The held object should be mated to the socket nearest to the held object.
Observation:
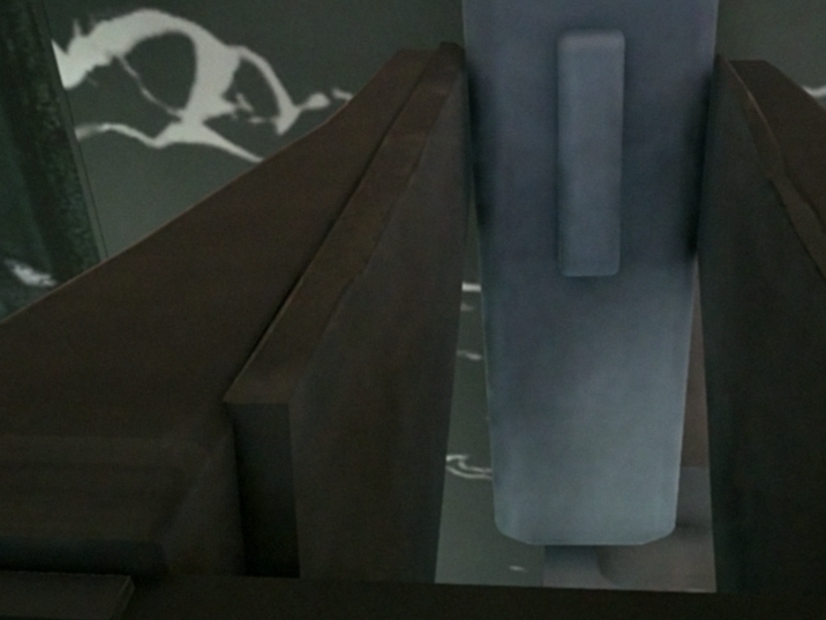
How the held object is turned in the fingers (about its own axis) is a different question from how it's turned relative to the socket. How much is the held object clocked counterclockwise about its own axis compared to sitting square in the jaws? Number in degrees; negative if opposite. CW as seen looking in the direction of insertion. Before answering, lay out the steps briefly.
Across its leading end, its midline runs from [505, 506] to [660, 506]
Square in the fingers, that would run from [505, 504] to [661, 508]
So it's rolled about 2° counterclockwise
So: 2
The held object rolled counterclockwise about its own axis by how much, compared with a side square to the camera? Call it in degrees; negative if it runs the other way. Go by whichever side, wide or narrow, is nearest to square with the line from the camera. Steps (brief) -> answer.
Across its leading end, its midline runs from [505, 506] to [660, 506]
Square to the camera, that would run from [505, 503] to [661, 508]
So it's rolled about 3° counterclockwise
So: 3
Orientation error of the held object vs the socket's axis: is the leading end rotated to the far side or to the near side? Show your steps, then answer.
Leading end at [582, 506]
50 mm back along its center line: [585, 160]
If it were straight, that would be at [592, 207]
The difference has a component of 52.0 px to the far side
At about 6.09 px/mm, that's 52.0 / 6.09 = 8.5 mm
Its rear end leans asin(8.5 / 50) = 10° that way, so its leading end points to the near side
So: near side
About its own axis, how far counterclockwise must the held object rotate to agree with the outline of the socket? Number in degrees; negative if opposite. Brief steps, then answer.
Across its leading end, its midline runs from [505, 506] to [660, 506]
Matched to the socket, that would run from [505, 504] to [661, 508]
So it's rolled about 3° counterclockwise
So: -3
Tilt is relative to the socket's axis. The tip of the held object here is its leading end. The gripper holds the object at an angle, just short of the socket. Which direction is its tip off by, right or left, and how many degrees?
Right, 2 degrees
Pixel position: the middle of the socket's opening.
[689, 524]
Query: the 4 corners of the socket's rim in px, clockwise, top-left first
[595, 463], [776, 469], [794, 593], [596, 584]
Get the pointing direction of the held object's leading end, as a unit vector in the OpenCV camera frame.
[0.06, 0.84, 0.54]
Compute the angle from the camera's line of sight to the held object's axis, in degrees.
46°
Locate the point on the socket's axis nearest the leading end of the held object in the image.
[691, 511]
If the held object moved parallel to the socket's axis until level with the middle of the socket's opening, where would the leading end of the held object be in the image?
[582, 520]
